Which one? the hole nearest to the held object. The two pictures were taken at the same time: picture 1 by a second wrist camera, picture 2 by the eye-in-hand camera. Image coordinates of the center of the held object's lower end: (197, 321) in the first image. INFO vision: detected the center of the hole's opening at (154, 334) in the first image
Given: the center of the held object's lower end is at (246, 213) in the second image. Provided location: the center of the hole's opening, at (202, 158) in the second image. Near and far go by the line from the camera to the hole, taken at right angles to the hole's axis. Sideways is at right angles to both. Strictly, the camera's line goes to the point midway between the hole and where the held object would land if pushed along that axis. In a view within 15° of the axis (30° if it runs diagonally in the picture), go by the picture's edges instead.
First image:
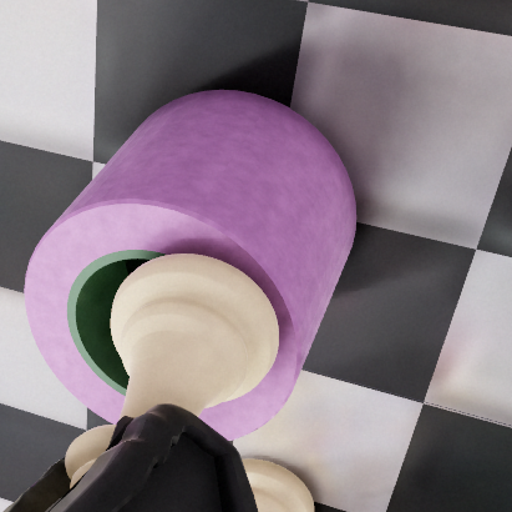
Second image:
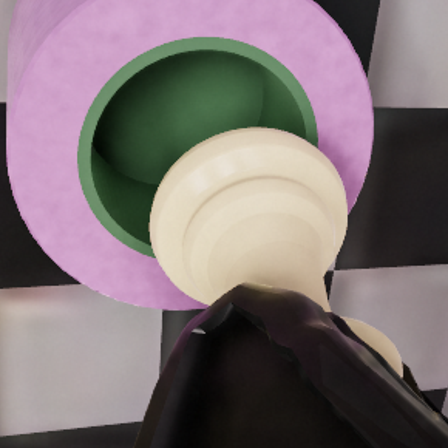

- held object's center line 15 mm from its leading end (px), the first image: (169, 387)
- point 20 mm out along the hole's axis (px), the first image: (105, 414)
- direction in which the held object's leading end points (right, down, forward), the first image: [0.33, -0.66, 0.68]
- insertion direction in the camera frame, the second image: [-0.28, -0.49, 0.82]
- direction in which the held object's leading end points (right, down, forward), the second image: [-0.23, -0.55, 0.80]
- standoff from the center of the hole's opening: 1.7 mm
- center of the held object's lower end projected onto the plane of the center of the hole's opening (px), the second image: (243, 207)
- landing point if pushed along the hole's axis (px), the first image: (200, 315)
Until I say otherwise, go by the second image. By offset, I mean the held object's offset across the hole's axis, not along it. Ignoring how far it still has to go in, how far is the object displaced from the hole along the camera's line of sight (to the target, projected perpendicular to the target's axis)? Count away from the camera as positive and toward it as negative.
+9.0 mm
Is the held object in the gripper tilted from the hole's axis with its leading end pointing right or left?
right
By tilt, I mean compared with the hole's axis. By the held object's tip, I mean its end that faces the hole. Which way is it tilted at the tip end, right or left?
right
